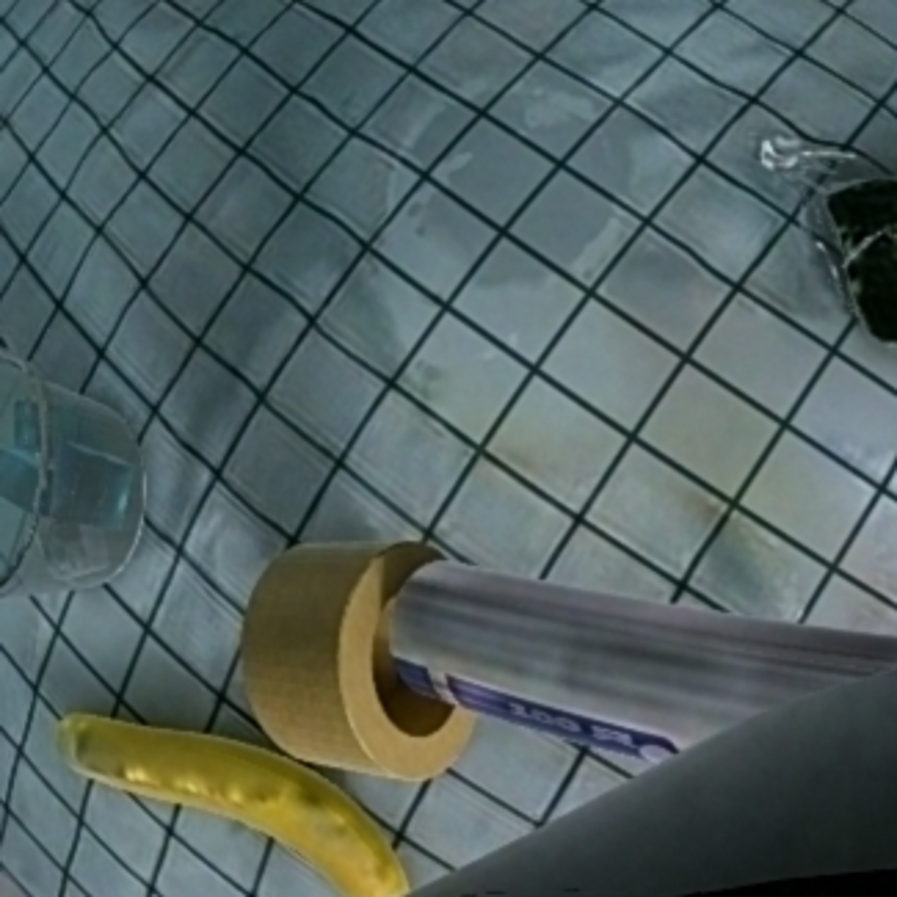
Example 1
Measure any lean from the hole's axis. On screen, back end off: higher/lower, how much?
Lower, 10°

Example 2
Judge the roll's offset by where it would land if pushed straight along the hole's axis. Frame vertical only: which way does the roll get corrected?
Toward the bottom

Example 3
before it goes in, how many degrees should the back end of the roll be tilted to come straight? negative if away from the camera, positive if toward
-6°
